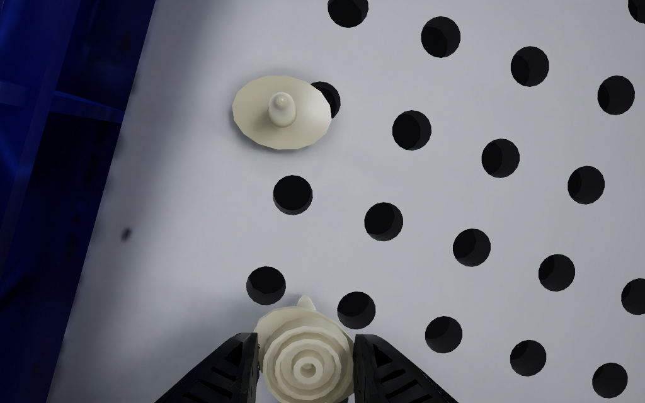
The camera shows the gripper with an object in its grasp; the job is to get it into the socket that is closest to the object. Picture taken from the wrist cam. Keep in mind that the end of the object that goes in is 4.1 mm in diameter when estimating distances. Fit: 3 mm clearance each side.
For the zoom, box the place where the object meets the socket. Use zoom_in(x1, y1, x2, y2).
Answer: zoom_in(210, 200, 400, 390)
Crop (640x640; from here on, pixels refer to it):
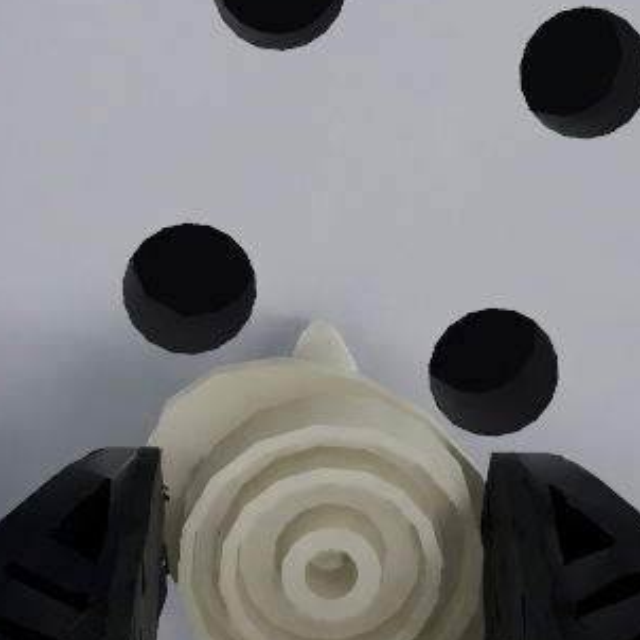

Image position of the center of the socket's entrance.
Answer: (189, 288)

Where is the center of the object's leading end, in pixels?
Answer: (318, 319)

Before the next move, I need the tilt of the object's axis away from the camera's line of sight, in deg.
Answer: 21

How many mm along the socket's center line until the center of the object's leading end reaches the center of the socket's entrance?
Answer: Unclear when looking along the axis: about 0 to 13 mm. A look from the side would help.

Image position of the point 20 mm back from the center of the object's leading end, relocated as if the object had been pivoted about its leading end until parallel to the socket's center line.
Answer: (329, 403)

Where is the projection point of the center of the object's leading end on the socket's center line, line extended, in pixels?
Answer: (188, 297)

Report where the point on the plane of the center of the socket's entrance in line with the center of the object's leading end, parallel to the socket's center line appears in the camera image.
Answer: (317, 311)

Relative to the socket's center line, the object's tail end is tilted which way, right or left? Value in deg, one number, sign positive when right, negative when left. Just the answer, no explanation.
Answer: -1

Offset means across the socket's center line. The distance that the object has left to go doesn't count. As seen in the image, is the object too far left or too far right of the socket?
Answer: Too far right

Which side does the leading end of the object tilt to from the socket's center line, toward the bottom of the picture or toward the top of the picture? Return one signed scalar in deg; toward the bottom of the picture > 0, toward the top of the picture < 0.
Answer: -5

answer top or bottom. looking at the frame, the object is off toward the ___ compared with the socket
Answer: bottom

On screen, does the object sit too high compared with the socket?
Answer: No
